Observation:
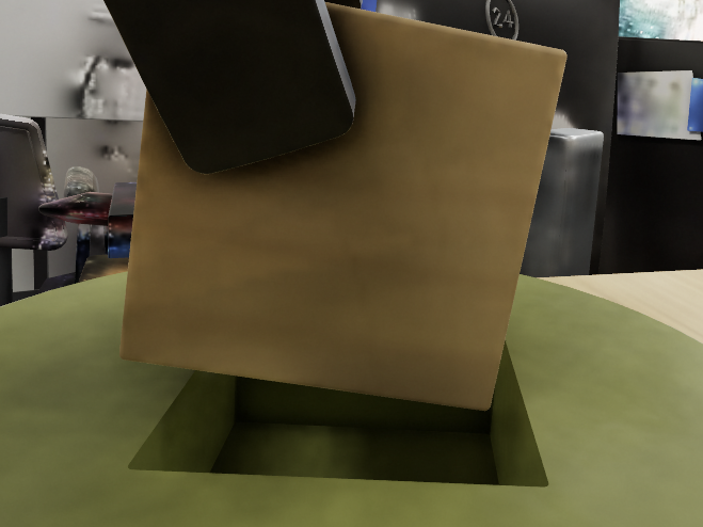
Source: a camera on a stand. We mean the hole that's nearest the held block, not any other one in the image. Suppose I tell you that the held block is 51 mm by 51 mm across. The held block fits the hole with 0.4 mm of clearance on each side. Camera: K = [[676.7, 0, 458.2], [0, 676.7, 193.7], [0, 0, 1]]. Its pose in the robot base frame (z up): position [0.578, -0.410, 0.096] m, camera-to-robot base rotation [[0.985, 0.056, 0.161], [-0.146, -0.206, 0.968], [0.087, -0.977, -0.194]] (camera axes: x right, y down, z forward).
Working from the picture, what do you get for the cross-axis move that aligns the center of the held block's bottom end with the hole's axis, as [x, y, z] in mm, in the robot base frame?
[5.5, -11.4, 0.0]
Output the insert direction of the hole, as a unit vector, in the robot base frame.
[0.00, 0.00, -1.00]
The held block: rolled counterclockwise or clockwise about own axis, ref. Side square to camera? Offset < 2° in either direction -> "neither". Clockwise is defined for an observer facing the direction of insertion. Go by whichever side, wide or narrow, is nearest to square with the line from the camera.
Clockwise
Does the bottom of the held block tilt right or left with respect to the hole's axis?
Left
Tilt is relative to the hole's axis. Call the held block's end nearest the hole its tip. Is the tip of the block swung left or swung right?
It's swung left.
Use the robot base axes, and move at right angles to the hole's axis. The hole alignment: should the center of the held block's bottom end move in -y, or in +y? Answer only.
-y
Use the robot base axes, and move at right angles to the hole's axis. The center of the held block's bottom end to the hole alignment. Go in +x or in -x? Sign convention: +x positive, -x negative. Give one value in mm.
5.5
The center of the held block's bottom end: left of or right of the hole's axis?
Left
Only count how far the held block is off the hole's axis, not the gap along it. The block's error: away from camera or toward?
Away from the camera.
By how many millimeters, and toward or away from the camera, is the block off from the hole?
11.3 mm away from the camera.
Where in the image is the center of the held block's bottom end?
(330, 317)
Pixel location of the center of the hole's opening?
(360, 379)
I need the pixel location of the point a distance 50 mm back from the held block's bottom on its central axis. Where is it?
(378, 26)
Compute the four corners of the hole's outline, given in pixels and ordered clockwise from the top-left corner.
(237, 310), (500, 326), (550, 487), (125, 469)
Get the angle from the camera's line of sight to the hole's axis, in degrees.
63.0°
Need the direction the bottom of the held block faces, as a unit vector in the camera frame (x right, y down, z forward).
[-0.19, 0.96, 0.19]
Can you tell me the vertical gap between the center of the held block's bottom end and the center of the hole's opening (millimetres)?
5.9 mm
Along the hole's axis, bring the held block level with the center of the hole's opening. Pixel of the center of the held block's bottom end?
(328, 348)
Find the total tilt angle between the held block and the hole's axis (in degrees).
5.9°
